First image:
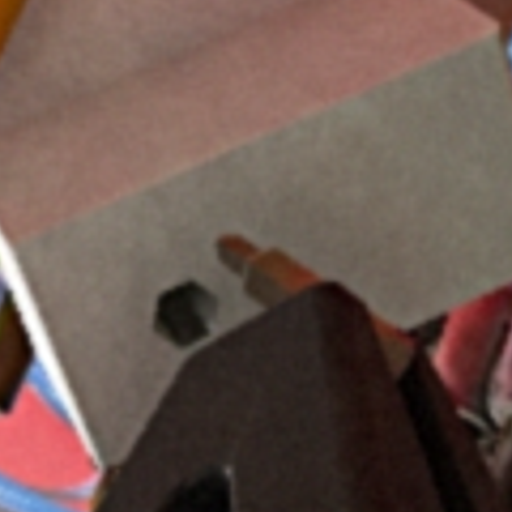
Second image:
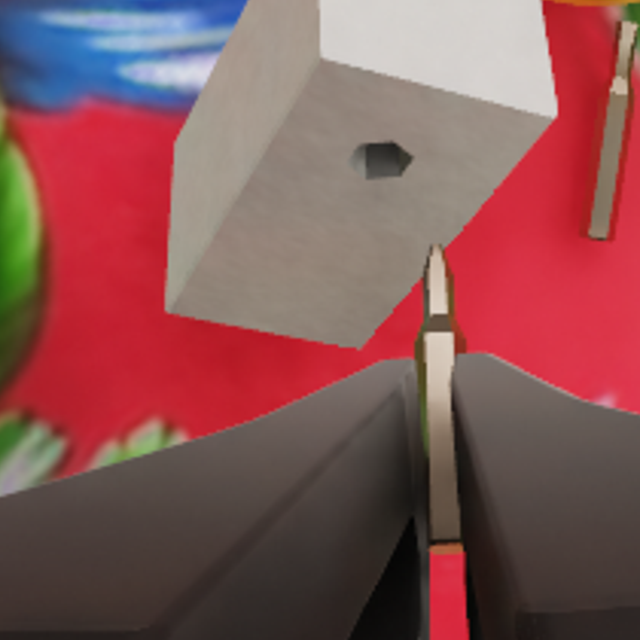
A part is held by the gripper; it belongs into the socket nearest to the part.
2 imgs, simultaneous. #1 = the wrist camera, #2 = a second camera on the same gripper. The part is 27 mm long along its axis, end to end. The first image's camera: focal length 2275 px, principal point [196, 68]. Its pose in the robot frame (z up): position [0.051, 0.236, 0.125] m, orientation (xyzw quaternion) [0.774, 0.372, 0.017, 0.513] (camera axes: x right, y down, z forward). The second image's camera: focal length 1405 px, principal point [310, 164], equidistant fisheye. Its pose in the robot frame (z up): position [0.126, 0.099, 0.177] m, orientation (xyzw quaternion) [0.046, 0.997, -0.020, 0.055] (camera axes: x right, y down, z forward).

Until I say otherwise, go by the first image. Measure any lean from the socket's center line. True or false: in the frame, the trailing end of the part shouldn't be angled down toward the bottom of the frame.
False
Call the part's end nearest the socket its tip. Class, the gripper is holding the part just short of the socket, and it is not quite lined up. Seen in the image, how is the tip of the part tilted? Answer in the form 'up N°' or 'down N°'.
down 4°
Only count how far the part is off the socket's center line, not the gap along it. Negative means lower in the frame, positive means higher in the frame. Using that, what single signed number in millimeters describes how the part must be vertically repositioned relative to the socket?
-7.7 mm
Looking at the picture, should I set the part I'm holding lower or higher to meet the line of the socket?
lower
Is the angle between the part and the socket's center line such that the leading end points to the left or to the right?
Left
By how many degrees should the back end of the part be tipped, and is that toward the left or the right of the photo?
6°, toward the left.
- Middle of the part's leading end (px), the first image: [221, 242]
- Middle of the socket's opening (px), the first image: [186, 314]
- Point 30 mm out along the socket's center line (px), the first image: [314, 495]
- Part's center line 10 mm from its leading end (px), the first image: [276, 282]
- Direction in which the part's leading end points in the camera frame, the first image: [-0.39, -0.21, 0.90]
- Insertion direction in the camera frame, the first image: [-0.28, -0.30, 0.91]
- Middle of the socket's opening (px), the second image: [379, 160]
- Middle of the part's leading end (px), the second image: [436, 245]
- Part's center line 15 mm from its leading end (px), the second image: [442, 408]
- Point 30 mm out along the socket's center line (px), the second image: [394, 484]
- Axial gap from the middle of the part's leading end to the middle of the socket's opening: 4.7 mm
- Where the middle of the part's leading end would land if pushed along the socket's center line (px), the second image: [433, 201]
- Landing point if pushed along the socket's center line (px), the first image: [202, 220]
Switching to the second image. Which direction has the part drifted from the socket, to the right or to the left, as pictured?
It has drifted to the right.
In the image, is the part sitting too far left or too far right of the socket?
Right
